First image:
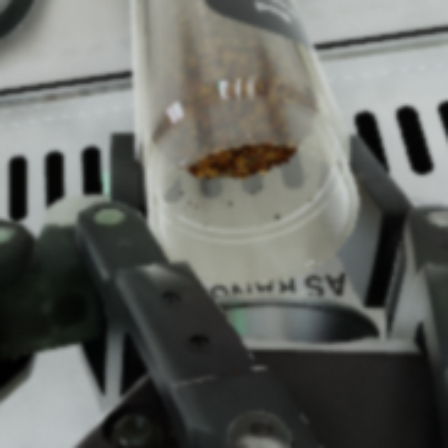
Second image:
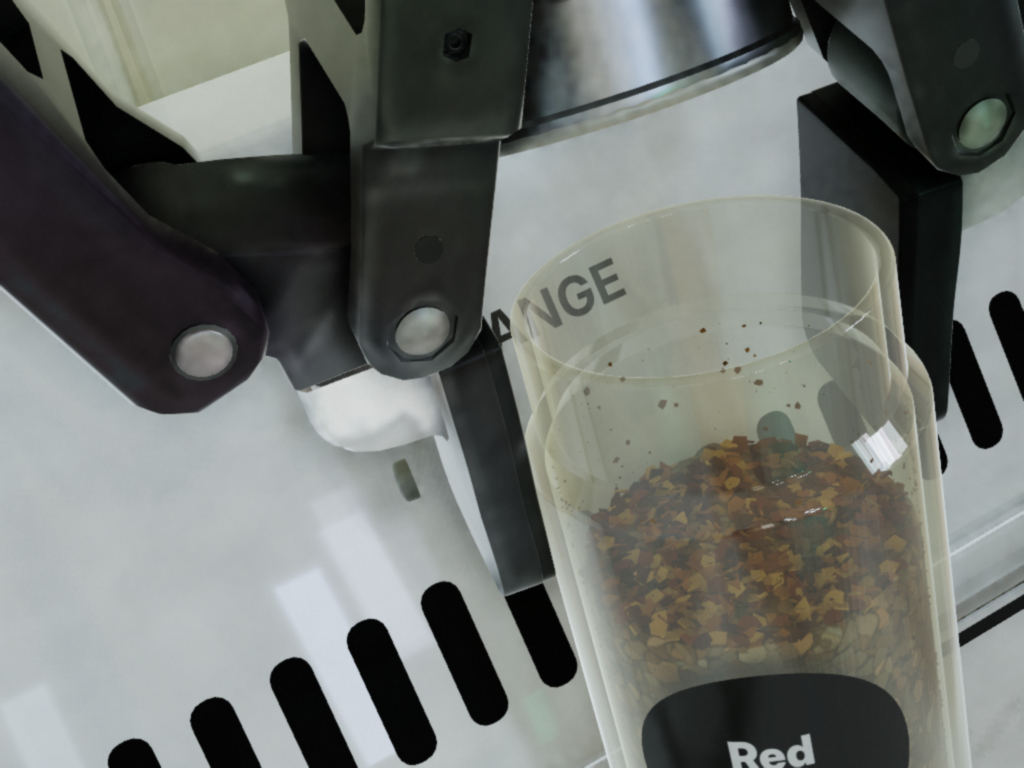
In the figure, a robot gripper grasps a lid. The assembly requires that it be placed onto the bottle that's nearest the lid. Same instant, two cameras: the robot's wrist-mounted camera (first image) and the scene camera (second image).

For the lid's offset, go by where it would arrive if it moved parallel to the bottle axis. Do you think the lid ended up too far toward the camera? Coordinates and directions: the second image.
No

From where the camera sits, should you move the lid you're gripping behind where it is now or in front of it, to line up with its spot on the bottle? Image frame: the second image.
In front

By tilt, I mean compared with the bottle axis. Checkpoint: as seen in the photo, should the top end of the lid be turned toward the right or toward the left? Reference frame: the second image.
right

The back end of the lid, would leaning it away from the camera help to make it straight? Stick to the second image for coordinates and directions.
No

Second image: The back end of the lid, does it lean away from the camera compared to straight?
Yes

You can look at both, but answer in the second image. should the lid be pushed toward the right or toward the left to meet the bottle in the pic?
toward the right
